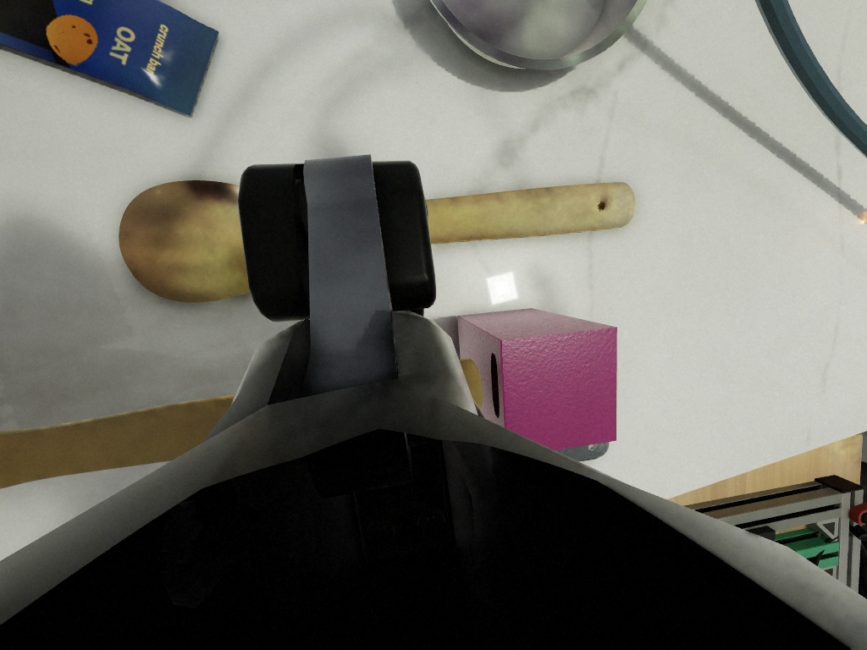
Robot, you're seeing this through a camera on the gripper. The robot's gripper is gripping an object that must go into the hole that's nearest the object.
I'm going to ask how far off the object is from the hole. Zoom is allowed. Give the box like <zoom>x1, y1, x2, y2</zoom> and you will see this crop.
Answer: <zoom>430, 330, 550, 450</zoom>
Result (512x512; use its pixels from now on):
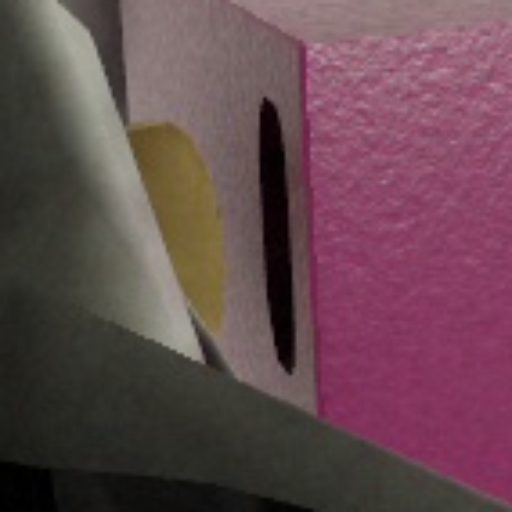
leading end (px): x=217, y=237
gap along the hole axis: 5 mm
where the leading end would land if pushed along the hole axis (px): x=265, y=230
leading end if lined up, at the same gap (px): x=226, y=242
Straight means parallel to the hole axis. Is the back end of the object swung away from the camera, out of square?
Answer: Yes
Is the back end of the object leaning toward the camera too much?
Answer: No
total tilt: 2°
